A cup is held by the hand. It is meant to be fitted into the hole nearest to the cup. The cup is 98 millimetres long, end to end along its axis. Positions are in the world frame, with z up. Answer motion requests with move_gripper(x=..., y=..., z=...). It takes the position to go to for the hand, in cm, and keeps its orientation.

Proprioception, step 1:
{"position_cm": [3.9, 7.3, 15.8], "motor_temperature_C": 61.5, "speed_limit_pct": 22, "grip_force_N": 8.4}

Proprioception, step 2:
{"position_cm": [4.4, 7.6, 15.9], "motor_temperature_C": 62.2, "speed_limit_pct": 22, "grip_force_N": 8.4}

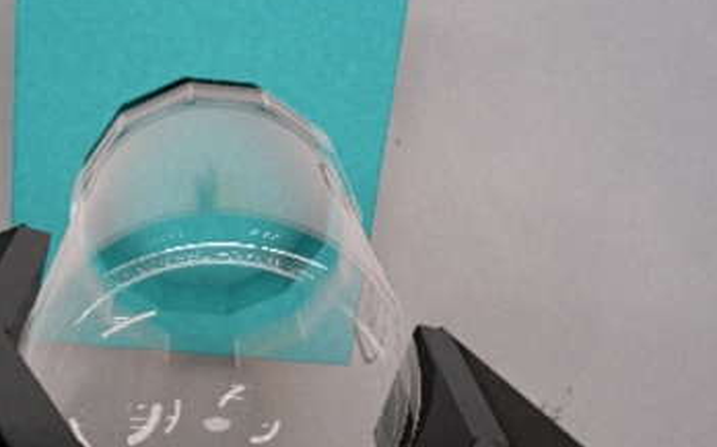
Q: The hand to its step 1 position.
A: move_gripper(x=3.9, y=7.3, z=15.8)
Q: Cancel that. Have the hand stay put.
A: move_gripper(x=4.4, y=7.6, z=15.9)
